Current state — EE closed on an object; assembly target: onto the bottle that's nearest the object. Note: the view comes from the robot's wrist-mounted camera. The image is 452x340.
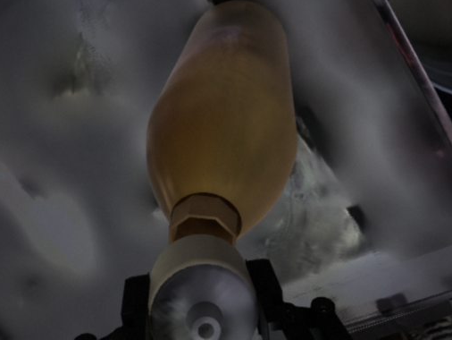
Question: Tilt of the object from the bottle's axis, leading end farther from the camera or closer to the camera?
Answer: Farther

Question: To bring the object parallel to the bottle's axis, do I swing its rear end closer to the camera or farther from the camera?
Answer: Farther

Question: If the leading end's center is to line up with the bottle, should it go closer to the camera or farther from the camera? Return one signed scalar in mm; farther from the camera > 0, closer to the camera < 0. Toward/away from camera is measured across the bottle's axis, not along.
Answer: +6

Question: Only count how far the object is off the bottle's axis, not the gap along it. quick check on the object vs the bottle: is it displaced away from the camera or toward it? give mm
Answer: toward the camera, 6 mm

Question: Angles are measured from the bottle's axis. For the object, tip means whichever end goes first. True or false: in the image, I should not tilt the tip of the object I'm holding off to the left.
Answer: True

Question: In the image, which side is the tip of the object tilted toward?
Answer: Left

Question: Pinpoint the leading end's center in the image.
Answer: x=199, y=281

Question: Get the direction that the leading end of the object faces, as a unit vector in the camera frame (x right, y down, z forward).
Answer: [-0.05, -0.03, 1.00]

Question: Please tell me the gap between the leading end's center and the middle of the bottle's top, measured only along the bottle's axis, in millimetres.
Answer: 26

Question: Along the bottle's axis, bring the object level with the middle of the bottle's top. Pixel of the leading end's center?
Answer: x=207, y=232

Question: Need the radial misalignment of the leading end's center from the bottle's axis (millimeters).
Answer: 7

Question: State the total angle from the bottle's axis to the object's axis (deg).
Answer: 24
